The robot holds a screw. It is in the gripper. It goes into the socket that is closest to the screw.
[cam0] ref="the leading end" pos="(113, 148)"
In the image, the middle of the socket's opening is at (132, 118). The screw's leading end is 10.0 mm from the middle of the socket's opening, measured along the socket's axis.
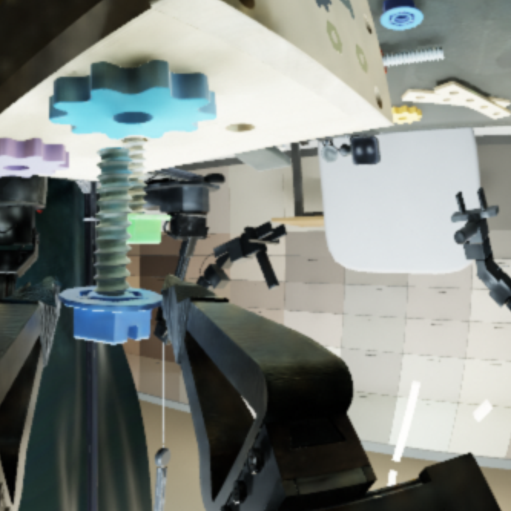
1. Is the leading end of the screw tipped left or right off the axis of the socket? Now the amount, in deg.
2° right
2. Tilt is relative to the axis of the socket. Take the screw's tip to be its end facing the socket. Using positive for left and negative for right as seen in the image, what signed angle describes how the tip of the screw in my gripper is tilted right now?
-2°
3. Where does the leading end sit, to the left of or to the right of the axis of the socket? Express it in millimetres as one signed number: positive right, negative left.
-6.4
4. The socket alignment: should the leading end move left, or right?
Right
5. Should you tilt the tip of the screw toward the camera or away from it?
away
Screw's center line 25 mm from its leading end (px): (111, 226)
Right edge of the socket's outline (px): (153, 118)
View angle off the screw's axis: 81°
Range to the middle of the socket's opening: 13.9 cm
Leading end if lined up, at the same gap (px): (133, 148)
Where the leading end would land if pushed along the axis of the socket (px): (112, 119)
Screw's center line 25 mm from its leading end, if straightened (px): (114, 226)
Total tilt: 5°
